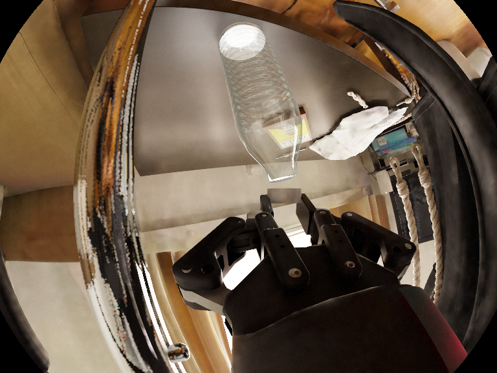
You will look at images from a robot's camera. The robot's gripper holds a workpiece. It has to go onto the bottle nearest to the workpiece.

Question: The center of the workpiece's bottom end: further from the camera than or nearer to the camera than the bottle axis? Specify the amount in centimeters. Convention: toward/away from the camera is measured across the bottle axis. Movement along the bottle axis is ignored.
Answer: Can't tell exactly from this view: somewhere between 0.20 cm further and 2.20 cm further. I'd look again from closer, or from another side.

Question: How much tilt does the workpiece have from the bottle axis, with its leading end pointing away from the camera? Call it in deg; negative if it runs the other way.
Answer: -5

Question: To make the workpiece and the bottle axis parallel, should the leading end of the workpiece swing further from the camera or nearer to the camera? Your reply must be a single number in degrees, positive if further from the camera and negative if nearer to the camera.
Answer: 5

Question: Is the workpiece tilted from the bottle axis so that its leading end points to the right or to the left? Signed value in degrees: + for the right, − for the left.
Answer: 14

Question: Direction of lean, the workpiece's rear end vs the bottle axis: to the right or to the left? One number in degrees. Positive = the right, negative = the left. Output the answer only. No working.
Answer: -14

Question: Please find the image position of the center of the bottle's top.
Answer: [284, 178]

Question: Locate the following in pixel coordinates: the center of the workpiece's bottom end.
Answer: [284, 188]

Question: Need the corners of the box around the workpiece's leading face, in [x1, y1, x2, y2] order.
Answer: [267, 188, 301, 189]

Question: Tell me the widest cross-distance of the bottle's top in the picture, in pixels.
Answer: 30 px

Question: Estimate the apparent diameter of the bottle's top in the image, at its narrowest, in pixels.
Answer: 5 px

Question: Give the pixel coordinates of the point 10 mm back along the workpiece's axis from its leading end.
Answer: [284, 200]

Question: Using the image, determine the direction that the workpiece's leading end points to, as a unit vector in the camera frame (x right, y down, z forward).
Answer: [0.00, -1.00, 0.04]

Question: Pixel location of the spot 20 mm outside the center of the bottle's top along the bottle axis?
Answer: [290, 201]

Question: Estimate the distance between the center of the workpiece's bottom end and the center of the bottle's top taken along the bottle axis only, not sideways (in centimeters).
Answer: 0.75 cm

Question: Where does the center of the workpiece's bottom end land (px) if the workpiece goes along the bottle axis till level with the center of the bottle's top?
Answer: [282, 180]

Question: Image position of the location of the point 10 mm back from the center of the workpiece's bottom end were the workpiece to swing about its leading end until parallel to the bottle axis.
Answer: [287, 200]

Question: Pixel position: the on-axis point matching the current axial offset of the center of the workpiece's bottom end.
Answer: [286, 187]
